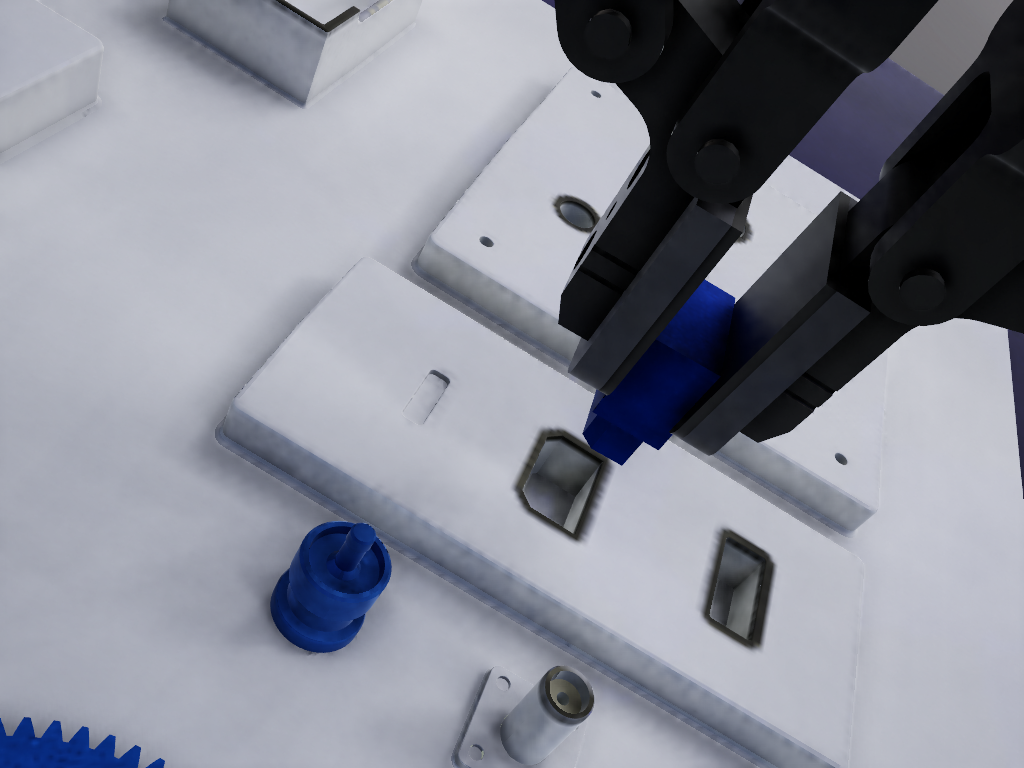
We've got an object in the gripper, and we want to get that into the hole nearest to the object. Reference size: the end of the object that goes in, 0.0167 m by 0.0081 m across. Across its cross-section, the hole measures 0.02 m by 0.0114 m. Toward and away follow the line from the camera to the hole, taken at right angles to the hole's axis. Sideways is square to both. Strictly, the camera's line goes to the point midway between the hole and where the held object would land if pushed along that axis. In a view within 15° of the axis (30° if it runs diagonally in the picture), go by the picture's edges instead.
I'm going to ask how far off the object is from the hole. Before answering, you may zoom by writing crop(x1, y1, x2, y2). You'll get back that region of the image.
crop(400, 230, 810, 640)
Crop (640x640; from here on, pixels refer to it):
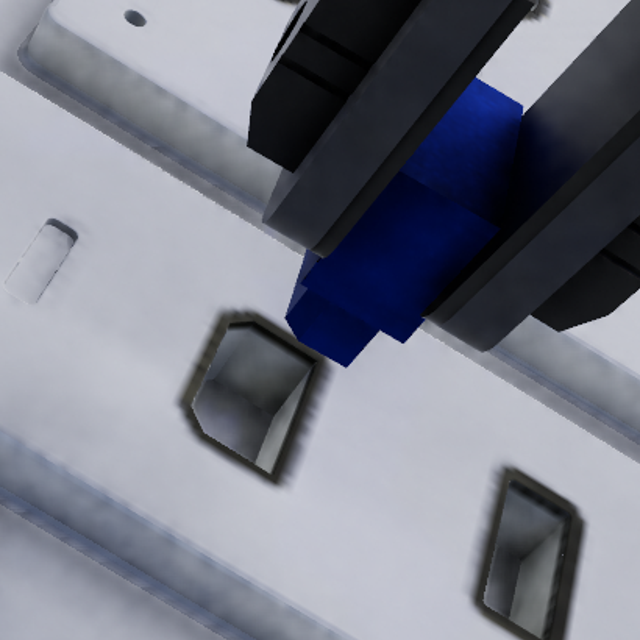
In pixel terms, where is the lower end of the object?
[328, 298]
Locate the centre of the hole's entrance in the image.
[254, 389]
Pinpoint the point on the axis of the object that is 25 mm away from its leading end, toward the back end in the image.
[456, 138]
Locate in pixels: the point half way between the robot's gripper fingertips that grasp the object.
[427, 183]
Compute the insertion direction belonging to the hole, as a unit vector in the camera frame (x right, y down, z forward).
[-0.41, 0.64, 0.65]
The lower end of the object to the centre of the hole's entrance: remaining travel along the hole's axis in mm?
19.3 mm
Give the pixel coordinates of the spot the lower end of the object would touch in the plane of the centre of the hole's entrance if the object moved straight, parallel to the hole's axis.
[247, 403]
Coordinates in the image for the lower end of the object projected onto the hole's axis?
[334, 284]
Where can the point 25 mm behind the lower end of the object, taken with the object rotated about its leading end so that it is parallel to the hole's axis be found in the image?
[453, 136]
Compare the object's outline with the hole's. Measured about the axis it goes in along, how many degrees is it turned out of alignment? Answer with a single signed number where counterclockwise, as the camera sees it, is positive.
+4 degrees
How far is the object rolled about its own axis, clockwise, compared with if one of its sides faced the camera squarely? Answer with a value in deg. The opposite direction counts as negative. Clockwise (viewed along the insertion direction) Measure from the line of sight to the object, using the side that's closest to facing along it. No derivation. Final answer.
-15
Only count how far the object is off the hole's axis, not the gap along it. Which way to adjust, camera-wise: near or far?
Far.
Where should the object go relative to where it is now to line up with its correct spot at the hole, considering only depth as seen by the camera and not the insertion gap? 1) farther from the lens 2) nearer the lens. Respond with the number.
1
